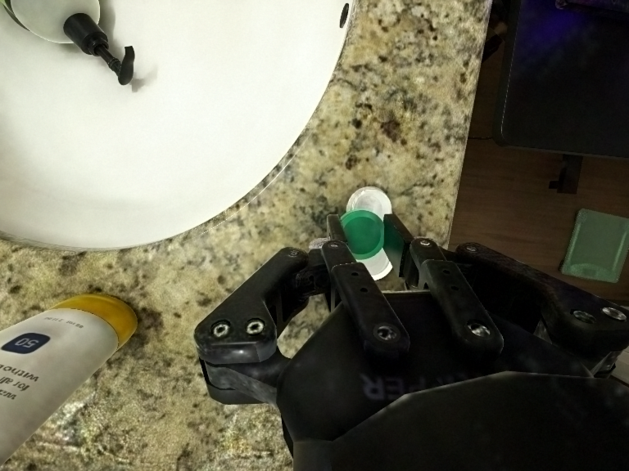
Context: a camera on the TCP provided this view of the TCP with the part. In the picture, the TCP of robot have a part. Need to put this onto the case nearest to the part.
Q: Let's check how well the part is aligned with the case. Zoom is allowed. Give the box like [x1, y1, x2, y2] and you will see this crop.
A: [290, 170, 420, 300]
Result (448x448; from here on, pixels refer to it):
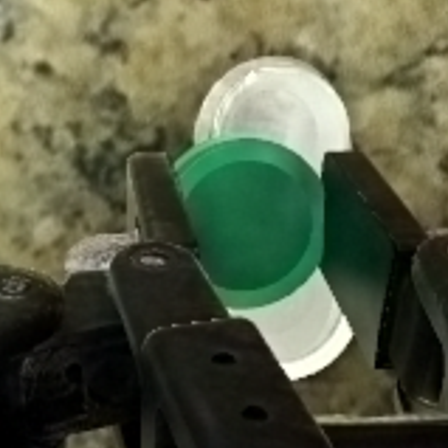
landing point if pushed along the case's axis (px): [221, 209]
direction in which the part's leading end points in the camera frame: [-0.04, -0.21, 0.98]
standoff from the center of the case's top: 9.3 mm
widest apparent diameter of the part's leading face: 168 px
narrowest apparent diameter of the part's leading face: 160 px

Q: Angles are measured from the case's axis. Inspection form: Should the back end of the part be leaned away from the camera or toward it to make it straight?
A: The back end should be leaned 5° away from the camera.

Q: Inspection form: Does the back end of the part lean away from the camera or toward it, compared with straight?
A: The back end leans 5° toward the camera.
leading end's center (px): [236, 216]

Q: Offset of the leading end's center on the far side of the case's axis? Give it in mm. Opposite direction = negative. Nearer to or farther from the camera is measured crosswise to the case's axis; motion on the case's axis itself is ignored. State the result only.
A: -7.8

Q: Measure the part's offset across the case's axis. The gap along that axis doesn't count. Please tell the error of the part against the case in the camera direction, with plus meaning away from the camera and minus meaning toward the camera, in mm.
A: -7.8 mm
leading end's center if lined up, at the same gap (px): [302, 140]

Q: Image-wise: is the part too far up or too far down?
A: Too far down

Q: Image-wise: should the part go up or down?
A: Up
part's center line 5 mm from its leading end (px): [241, 221]
